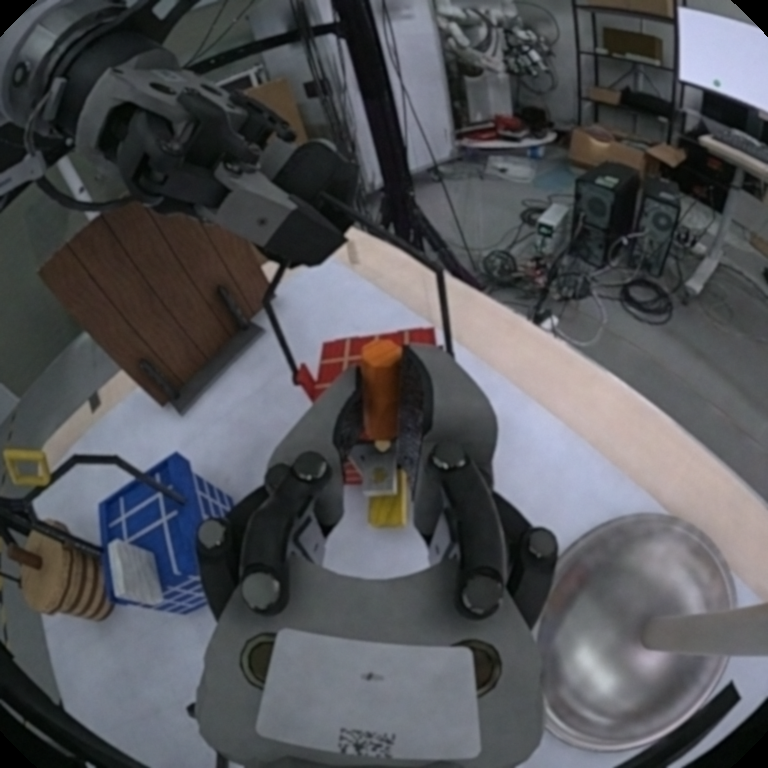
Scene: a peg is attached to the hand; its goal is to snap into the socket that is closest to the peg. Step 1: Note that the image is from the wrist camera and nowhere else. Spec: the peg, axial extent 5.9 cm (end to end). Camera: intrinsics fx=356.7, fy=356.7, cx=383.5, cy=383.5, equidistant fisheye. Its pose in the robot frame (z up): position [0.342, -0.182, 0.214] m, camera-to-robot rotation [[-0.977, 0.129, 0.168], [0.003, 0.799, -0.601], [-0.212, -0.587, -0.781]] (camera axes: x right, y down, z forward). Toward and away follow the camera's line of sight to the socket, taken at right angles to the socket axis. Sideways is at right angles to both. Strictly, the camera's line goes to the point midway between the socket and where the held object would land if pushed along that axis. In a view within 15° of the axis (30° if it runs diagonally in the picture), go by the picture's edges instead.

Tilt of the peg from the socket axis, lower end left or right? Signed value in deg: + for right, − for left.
-13
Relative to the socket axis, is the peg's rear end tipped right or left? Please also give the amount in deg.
13° right
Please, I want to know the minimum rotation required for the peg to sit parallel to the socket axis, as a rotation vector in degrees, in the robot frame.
[-5, 12, 0]
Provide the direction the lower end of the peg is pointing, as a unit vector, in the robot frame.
[0.21, 0.08, -0.97]
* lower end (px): [382, 448]
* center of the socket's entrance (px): [378, 474]
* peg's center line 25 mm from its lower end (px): [382, 414]
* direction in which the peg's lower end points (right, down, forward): [0.00, 0.66, 0.75]
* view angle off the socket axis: 26°
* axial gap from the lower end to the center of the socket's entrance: 22.6 mm
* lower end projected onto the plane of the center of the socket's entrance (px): [392, 467]
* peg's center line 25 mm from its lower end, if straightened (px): [368, 420]
